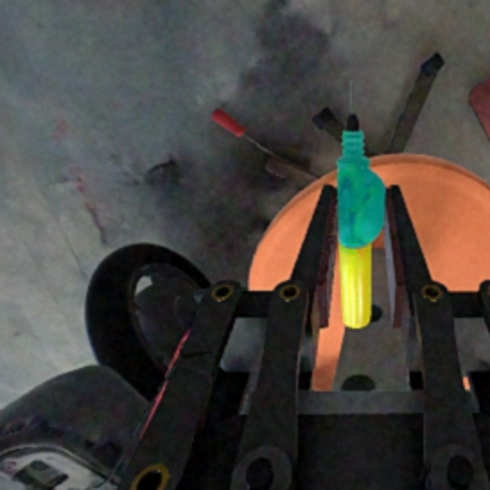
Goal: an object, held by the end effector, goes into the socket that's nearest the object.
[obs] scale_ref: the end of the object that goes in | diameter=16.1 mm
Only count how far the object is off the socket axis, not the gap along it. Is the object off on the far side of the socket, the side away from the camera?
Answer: Yes
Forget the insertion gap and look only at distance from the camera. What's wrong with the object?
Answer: Too far from the camera.
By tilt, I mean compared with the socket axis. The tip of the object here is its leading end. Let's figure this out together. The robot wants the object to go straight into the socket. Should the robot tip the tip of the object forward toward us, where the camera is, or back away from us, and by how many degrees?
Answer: Back away from us, 4 degrees.
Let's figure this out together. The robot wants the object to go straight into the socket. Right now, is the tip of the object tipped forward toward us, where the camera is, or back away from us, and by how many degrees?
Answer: Forward toward us, 4 degrees.
